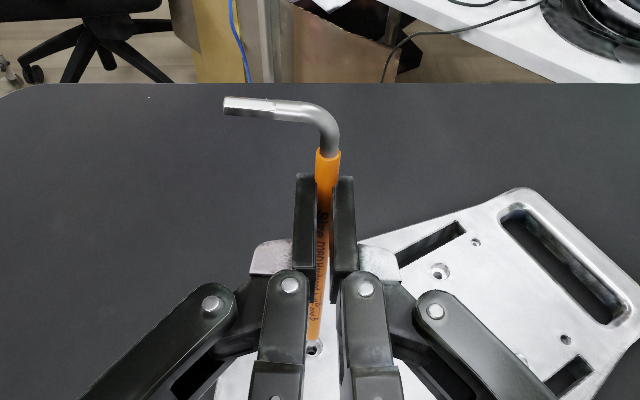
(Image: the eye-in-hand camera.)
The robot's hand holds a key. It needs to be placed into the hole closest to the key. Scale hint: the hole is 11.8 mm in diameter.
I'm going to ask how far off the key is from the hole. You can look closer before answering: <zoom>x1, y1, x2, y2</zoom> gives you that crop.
<zoom>250, 300, 350, 400</zoom>
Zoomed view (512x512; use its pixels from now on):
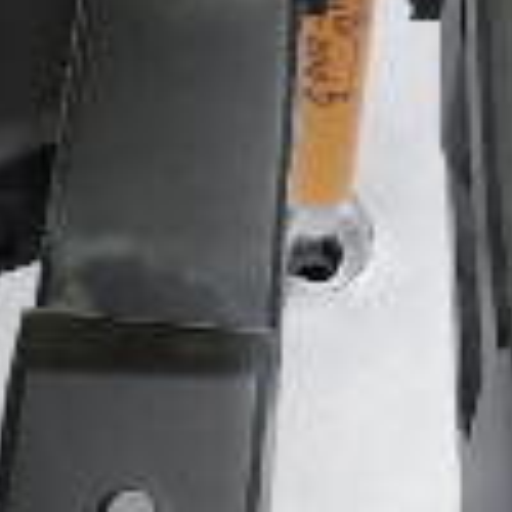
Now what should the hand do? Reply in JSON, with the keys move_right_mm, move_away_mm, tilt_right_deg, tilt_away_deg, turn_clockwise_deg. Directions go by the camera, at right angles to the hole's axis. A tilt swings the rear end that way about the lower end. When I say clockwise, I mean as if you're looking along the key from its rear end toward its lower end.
{"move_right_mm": 0.5, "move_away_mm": 5.0, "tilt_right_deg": 0, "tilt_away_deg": -5, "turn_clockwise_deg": 0}
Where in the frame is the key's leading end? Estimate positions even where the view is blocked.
(314,218)
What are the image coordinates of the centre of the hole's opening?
(317,237)
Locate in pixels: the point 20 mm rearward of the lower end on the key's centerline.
(321,135)
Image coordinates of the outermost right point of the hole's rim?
(368,241)
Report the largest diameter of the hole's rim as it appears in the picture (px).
103 px
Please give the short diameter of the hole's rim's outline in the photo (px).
101 px
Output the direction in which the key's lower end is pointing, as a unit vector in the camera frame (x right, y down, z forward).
[-0.05, 0.66, 0.75]
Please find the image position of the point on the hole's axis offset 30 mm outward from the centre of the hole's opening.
(324,143)
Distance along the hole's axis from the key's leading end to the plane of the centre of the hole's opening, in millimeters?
21.0 mm
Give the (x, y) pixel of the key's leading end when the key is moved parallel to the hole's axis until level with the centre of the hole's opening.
(309,280)
